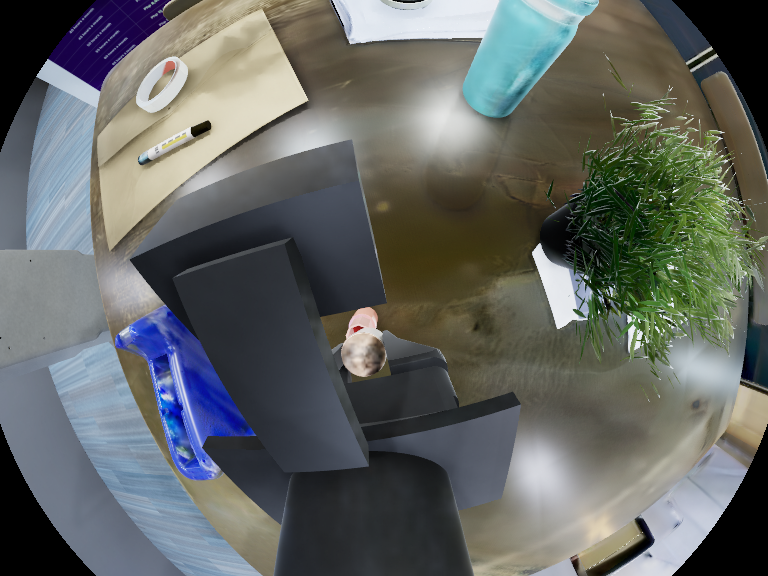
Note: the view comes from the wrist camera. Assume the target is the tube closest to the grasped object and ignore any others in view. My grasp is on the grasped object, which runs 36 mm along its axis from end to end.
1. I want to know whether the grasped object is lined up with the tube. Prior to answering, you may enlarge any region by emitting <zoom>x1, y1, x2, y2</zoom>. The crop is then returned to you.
<zoom>330, 300, 430, 400</zoom>
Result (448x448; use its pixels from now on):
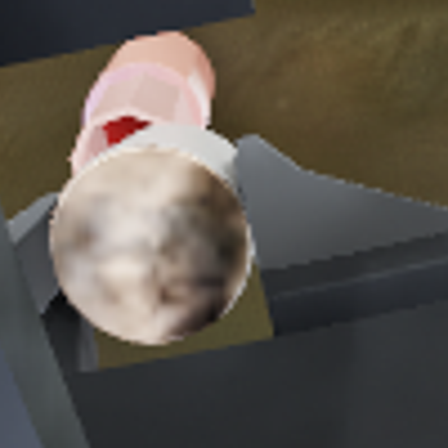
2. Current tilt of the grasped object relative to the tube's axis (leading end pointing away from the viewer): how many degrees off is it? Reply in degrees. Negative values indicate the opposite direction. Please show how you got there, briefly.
If it were straight, the grasped object would be seen about 17° from end-on
It's seen about 10° from end-on
Its tail end leans 17 - 10 = 7° toward the viewer, so its leading end points away from the viewer
=> 7
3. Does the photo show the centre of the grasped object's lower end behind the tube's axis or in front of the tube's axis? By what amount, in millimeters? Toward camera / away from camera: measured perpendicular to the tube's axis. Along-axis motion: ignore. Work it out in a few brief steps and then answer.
Leading end at (176, 206), tube at (128, 162)
Gap along the axis ≈ 29.2 mm
Pushed straight on, it lands at (186, 160)
Its miss has a component of 19.0 px toward the viewer
Scale that way ≈ 5.45 px/mm
Offset = 19.0 / 5.45 = 3.5 mm
=> 3.5 mm in front
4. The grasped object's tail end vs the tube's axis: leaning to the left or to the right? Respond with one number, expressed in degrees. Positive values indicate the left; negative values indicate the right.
4
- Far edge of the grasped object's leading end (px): (152, 285)
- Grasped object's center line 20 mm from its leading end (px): (162, 226)
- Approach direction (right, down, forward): [0.01, -0.08, 1.00]
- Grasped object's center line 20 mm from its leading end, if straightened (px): (168, 247)
